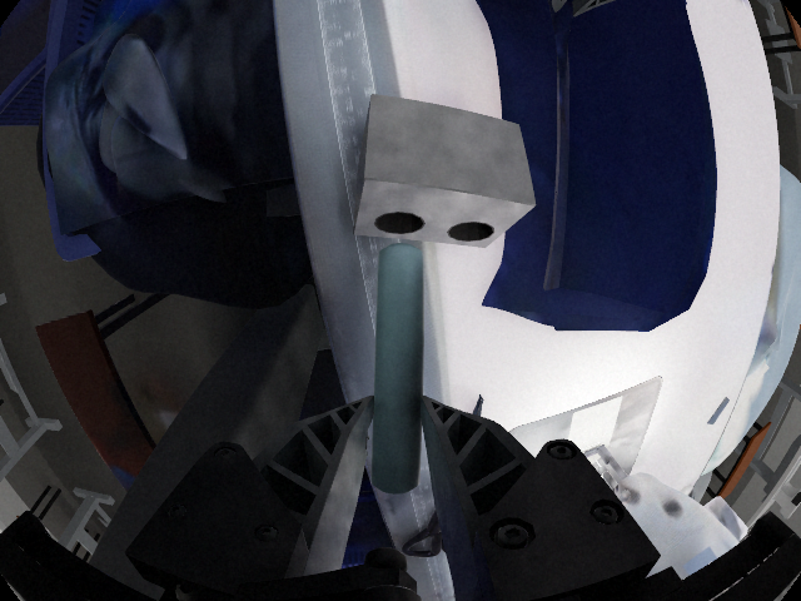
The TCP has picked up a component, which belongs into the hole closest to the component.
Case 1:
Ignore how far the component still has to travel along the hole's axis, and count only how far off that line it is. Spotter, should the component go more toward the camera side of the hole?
No
